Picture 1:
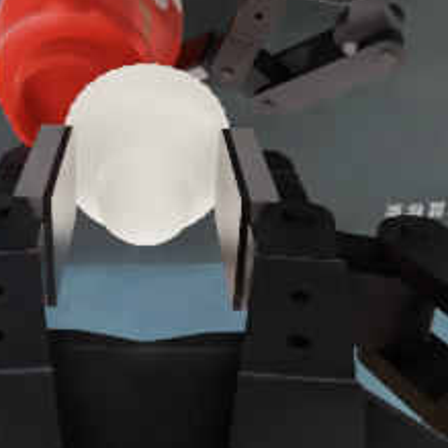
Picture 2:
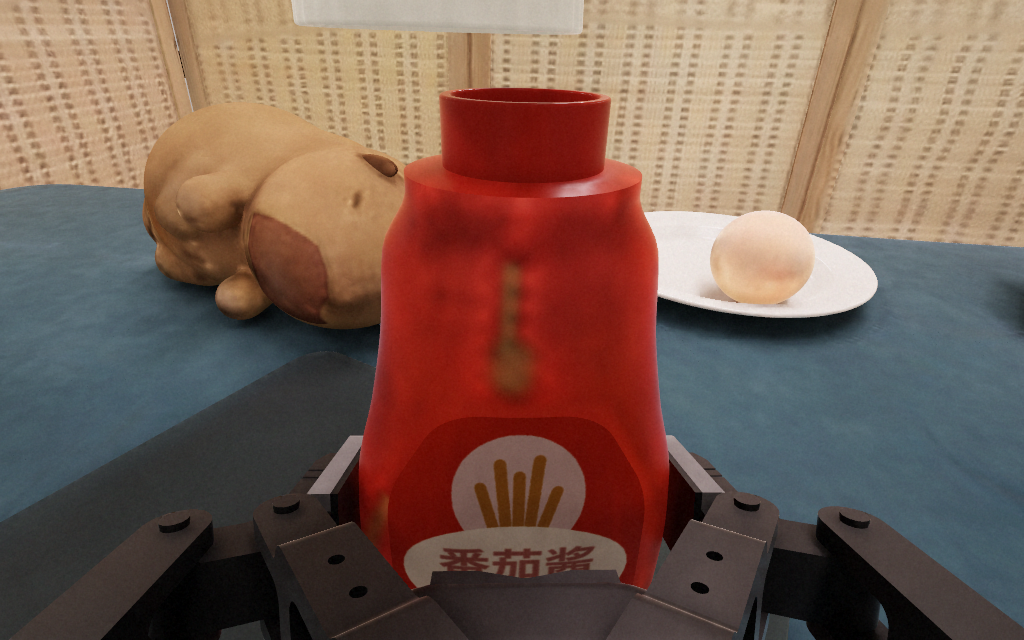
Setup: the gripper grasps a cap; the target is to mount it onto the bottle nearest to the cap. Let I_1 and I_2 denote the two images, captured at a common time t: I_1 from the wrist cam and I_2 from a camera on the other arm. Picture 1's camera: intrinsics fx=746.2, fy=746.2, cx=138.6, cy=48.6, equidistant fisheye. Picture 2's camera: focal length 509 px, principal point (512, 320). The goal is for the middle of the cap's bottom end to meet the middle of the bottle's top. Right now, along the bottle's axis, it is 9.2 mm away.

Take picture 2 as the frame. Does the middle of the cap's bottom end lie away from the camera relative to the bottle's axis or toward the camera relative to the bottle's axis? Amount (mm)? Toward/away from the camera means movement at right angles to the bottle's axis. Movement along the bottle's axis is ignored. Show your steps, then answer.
Picture 2: leading end at (443, 30), bottle at (524, 94)
Picture 1: leading end at (146, 138), bottle at (67, 111)
Let g be the gap along the axis, d the offset away from picture 2's camera, and s the offset to the right in picture 2
s ≈ -12.7 mm
In picture 2 it looks 7.9 mm out along the axis: 1.0 g + 0.08 d + 0.01 s = 7.9
In picture 1 it looks 19.3 mm across the axis (right is positive): -0.67 d - 0.75 s = 19.3
Solving: g = 9.2 mm, d = -14.6 mm
Answer: Toward, 14.6 mm
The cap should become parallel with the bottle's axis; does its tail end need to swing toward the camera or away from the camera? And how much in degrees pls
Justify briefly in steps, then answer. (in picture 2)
If it were straight, the cap would be seen about 91° from end-on
It's seen about 91° from end-on
Its tail end leans 91 - 91 = 0°
Answer: 0°
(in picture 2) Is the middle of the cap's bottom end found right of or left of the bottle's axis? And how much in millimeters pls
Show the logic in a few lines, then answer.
Leading end at (443, 30), bottle at (524, 94)
Gap along the axis ≈ 9.2 mm
Pushed straight on, it lands at (445, 101)
Its miss has a component of 78.6 px left
Scale that way ≈ 6.18 px/mm
Offset = 78.6 / 6.18 = 12.7 mm
Answer: Left, 12.7 mm
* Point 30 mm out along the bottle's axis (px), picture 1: (53, 178)
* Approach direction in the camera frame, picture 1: [0.02, -0.39, 0.92]
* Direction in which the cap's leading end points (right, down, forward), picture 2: [-0.03, 0.88, 0.48]
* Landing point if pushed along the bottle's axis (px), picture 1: (147, 119)
